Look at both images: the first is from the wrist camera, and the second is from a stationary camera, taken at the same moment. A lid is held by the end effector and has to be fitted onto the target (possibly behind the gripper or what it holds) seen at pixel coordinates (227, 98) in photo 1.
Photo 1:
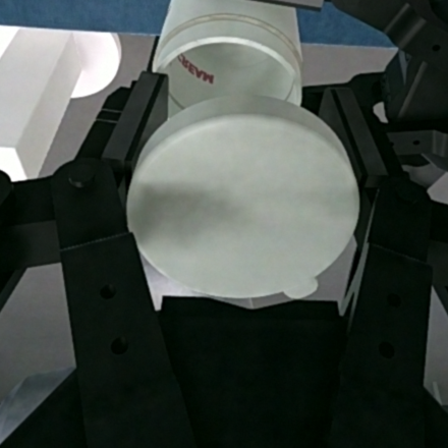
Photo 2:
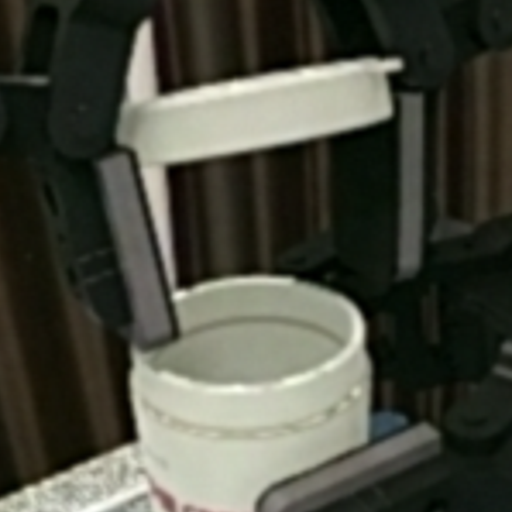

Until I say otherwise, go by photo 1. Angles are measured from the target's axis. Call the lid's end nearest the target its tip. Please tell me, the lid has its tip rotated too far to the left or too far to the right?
Too far to the left.
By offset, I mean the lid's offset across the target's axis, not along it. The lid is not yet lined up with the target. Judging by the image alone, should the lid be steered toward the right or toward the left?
Toward the left
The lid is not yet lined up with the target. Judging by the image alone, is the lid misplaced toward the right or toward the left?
Toward the right
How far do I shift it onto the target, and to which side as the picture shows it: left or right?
6 mm to the left
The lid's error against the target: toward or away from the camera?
Toward
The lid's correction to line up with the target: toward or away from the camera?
Away
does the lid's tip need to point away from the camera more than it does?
no
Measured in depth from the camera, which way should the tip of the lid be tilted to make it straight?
Toward the camera
